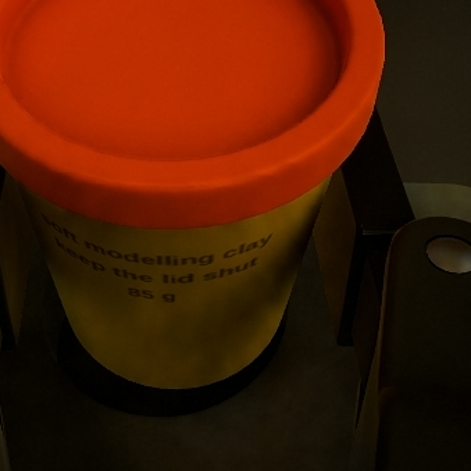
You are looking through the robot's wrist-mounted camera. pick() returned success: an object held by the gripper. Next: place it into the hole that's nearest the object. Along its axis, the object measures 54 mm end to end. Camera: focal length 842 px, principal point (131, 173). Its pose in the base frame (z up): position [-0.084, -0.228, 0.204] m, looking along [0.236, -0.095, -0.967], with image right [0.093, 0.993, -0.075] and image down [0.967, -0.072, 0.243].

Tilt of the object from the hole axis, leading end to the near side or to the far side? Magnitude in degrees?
Far side, 1°
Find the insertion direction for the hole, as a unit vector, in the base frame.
[0.83, 0.00, -0.55]
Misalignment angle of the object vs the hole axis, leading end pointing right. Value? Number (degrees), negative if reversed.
-4
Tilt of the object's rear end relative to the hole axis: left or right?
Right
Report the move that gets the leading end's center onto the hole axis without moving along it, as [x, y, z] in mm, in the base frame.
[-0.5, -2.1, -0.7]
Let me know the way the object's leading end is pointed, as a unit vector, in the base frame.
[0.82, -0.07, -0.56]
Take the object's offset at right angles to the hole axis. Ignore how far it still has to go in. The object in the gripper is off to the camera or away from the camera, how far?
To the camera, 1.1 mm.
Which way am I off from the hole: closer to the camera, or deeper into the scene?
Closer to the camera.
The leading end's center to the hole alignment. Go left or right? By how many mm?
Left, 2.0 mm
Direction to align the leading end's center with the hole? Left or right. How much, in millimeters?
Left, 2.0 mm
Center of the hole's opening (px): (163, 297)
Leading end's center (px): (173, 284)
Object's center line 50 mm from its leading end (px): (169, 49)
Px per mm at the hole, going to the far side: 4.9
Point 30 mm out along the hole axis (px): (144, 179)
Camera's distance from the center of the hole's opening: 14.5 cm
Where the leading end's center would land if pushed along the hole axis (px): (176, 301)
